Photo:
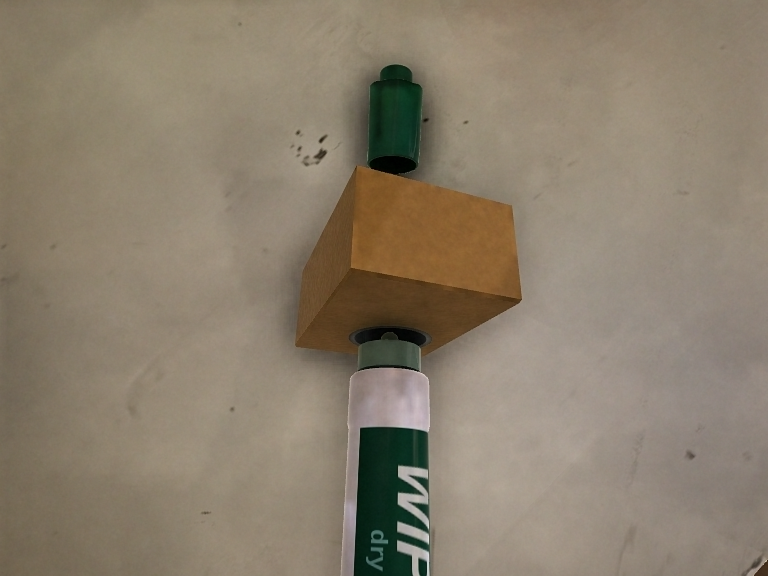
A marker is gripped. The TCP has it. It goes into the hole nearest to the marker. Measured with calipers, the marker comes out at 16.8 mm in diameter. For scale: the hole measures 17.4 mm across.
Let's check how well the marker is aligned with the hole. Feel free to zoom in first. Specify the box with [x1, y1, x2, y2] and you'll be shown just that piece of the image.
[250, 216, 610, 576]
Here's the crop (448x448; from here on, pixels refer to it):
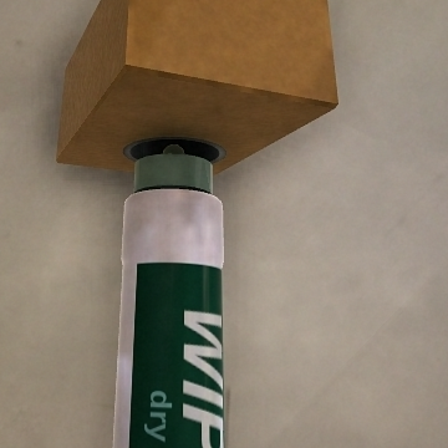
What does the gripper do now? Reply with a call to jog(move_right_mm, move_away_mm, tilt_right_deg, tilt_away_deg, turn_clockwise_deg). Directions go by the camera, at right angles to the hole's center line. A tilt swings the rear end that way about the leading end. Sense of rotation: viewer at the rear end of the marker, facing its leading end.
jog(0.2, 9.3, 0, 1, 0)
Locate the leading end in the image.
[173, 144]
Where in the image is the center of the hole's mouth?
[174, 153]
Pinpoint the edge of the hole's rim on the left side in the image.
[129, 152]
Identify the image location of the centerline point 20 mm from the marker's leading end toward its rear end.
[171, 260]
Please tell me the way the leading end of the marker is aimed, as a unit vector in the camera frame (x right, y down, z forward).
[0.02, -0.91, 0.42]
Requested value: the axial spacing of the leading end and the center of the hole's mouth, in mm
1
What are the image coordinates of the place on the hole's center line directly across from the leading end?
[174, 160]
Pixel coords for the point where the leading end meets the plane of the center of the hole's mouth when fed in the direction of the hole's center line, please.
[173, 138]
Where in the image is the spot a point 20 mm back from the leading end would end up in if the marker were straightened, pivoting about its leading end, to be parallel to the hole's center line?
[171, 261]
